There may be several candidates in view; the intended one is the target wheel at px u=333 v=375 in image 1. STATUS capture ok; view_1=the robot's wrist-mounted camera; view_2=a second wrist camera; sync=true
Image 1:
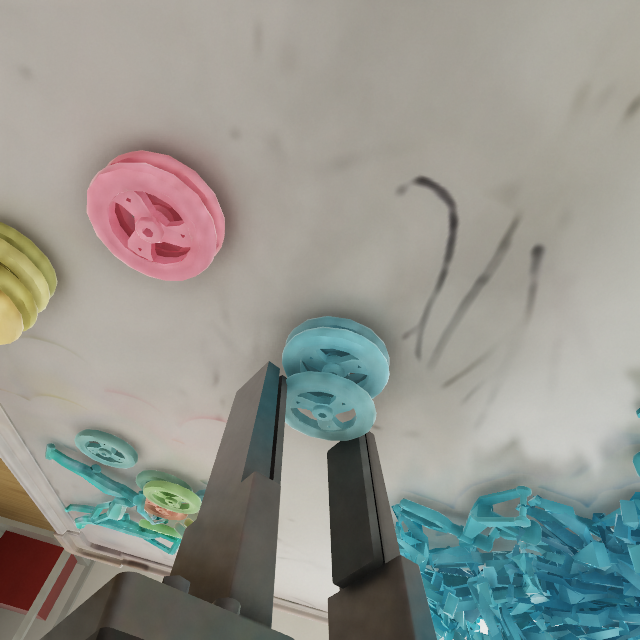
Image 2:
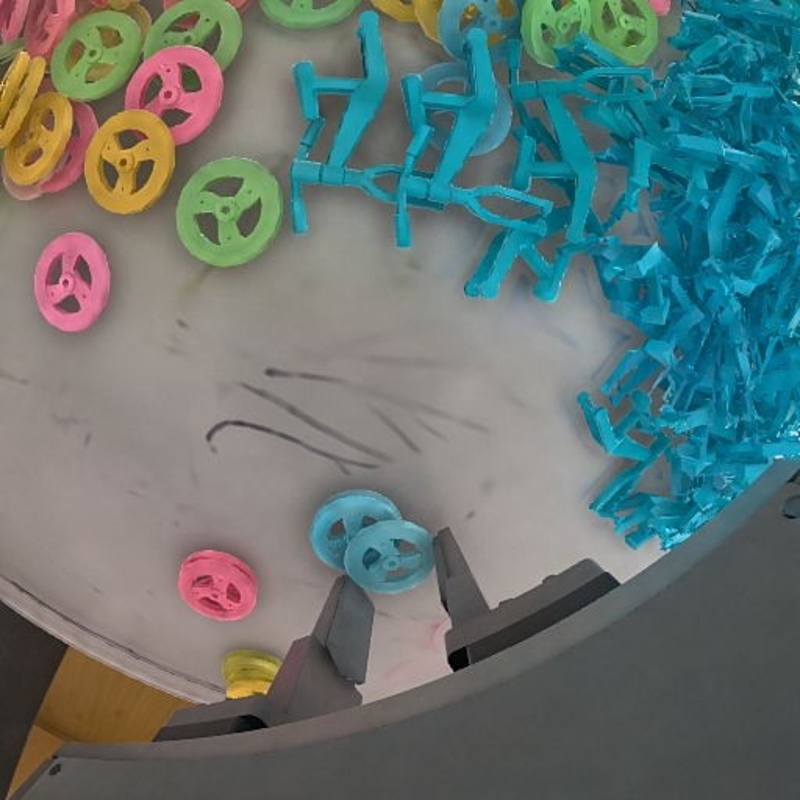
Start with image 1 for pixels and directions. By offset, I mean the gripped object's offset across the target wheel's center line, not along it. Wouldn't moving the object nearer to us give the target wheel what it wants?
Yes
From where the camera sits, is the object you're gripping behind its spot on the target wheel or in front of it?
Behind
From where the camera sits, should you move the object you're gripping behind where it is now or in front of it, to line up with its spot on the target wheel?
In front
